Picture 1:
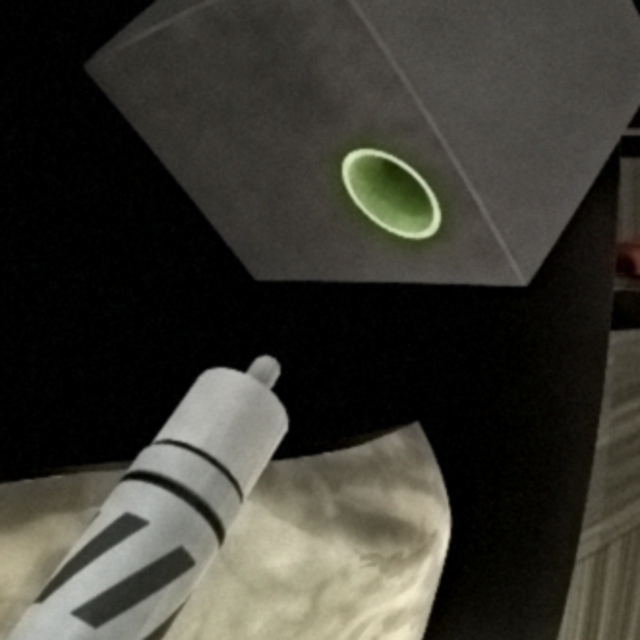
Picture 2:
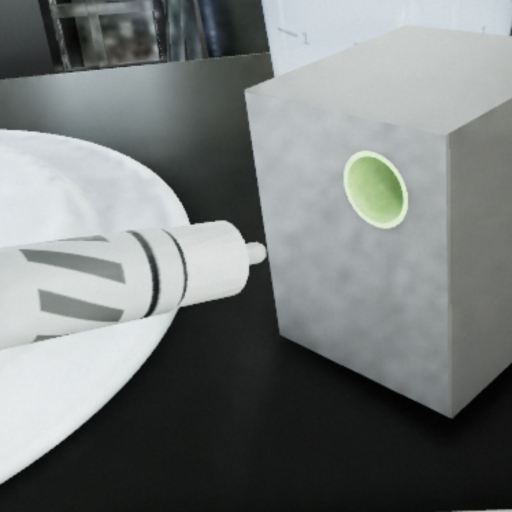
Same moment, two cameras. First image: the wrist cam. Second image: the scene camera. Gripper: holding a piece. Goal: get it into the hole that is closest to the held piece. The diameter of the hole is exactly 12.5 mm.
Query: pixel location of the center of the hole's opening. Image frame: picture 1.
x=390, y=194
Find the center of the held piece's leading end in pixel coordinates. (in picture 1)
x=271, y=360
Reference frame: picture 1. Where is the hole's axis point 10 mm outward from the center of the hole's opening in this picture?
x=347, y=247
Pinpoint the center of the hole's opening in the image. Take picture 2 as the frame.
x=374, y=190
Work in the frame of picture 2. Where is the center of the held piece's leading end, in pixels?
x=263, y=251
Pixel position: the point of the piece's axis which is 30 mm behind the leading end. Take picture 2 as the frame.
x=81, y=284
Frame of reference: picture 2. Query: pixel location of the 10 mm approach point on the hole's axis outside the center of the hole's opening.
x=336, y=212
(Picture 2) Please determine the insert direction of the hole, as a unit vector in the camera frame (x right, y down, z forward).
[0.69, -0.43, 0.58]
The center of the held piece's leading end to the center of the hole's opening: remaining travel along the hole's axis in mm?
27.6 mm
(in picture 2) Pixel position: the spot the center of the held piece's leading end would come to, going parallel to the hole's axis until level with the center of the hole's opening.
x=379, y=184
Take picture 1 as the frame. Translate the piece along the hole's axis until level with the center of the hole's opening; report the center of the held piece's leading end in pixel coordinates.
x=401, y=201
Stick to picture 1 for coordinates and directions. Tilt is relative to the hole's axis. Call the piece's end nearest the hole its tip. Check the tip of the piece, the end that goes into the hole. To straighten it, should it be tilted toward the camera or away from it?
Toward the camera
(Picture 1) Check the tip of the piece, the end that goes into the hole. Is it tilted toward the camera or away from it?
Away from it
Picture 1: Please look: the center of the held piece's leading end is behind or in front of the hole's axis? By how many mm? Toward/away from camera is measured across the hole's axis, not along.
In front, 0.6 mm
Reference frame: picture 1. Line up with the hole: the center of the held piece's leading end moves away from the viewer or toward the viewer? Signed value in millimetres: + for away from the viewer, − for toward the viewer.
+0.6
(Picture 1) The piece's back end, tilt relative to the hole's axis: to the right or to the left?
Right
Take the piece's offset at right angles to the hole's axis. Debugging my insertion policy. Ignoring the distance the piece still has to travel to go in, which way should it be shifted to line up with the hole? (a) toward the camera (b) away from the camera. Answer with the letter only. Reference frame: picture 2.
b
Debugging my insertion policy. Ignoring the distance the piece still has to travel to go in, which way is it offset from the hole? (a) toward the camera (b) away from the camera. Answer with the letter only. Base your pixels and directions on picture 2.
a
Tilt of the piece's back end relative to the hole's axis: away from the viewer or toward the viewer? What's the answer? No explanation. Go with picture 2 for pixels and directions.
Toward
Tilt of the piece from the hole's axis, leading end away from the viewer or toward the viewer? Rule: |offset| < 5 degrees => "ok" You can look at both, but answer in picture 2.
Away
